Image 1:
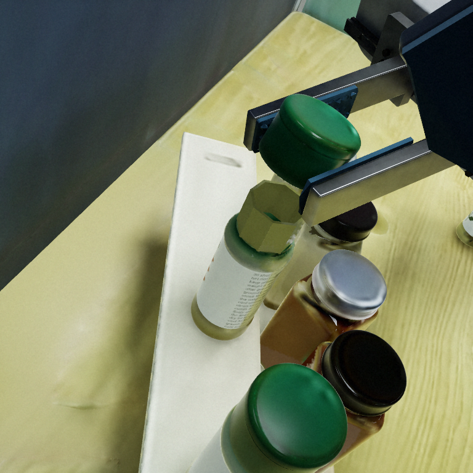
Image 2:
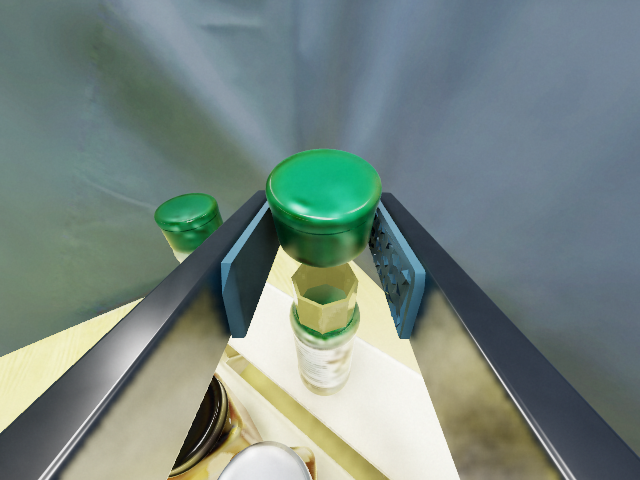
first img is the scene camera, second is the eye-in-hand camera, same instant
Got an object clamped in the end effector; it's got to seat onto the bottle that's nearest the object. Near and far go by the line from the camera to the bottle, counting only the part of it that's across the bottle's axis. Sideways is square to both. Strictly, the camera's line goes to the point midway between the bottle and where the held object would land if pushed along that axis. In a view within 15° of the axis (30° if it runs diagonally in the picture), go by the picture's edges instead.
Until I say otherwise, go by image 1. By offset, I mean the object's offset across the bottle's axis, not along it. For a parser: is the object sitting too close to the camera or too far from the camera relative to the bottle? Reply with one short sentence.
It is too close to the camera.
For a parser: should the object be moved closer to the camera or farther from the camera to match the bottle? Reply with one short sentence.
It should be moved farther from the camera.
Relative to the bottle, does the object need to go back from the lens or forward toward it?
Back from the lens, 3 mm.
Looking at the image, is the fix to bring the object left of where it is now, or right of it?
The fix is to bring it right.
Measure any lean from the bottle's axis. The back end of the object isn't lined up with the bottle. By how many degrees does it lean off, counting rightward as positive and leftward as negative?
+6.0°
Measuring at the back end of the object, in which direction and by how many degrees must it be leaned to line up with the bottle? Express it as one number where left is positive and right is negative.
+6.0°
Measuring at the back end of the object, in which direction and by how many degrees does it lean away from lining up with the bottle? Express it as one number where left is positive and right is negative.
-6.0°
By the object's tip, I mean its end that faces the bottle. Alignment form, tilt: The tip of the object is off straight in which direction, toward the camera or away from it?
The tip is off straight by 8.9° toward the camera.
